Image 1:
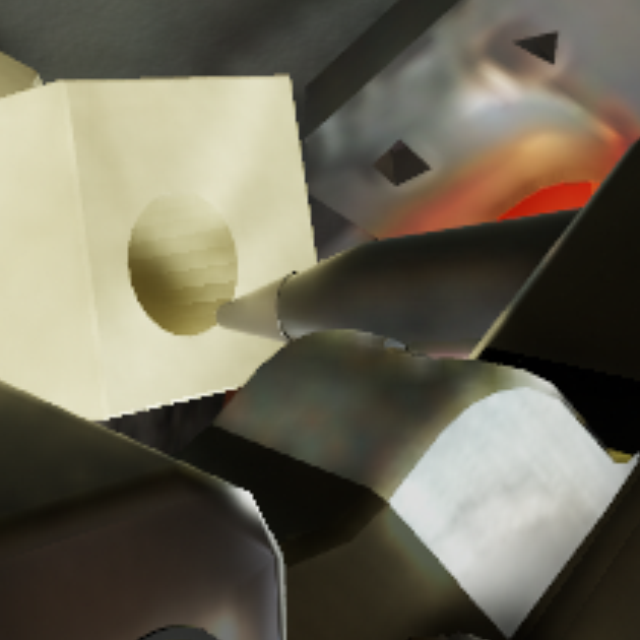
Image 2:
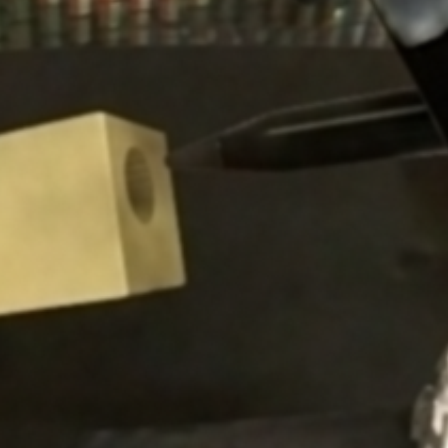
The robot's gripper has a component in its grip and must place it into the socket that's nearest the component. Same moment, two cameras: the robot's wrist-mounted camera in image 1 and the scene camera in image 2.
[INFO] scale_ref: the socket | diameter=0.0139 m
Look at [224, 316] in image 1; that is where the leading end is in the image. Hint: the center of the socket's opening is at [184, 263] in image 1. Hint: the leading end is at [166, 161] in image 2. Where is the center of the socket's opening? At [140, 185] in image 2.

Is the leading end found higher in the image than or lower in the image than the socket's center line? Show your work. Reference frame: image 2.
Leading end at [166, 161], socket at [140, 185]
Gap along the axis ≈ 7.1 mm
Pushed straight in, it lands at [126, 169]
Its miss has a component of 18.2 px up in the image
Scale that way ≈ 5.83 px/mm
Offset = 18.2 / 5.83 = 3.1 mm
=> higher
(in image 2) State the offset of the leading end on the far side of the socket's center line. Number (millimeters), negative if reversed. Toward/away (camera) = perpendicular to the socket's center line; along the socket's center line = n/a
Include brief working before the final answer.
Image 2: leading end at [166, 161], socket at [140, 185]
Image 1: leading end at [224, 316], socket at [184, 263]
Let g be the gap along the axis, d the offset away from image 2's camera, and s the offset downward in image 2
s ≈ -3.1 mm
In image 2 it looks 5.0 mm out along the axis: 0.94 g + 0.34 d = 5.0
In image 1 it looks 5.3 mm across the axis (down is positive): -0.99 d - 0.12 s = 5.3
Solving: g = 7.1 mm, d = -5.0 mm
=> -5.0
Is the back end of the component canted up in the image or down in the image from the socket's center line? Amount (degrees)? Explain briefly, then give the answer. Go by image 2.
Leading end at [166, 161]
30 mm back along its center line: [345, 131]
If it were straight, that would be at [346, 131]
The difference has a component of 0.6 px down in the image
At about 6.33 px/mm, that's 0.6 / 6.33 = 0.1 mm
Its back end leans asin(0.1 / 30) = 0° that way
=> 0°
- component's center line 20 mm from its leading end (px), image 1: [389, 299]
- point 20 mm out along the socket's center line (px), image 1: [336, 239]
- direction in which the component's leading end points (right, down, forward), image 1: [-0.73, 0.17, 0.66]
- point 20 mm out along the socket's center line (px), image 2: [251, 166]
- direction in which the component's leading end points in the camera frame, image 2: [-0.96, 0.12, 0.26]
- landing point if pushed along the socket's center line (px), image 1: [172, 322]
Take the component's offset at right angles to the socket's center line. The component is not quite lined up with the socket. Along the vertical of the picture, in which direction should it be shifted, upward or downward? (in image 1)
Upward
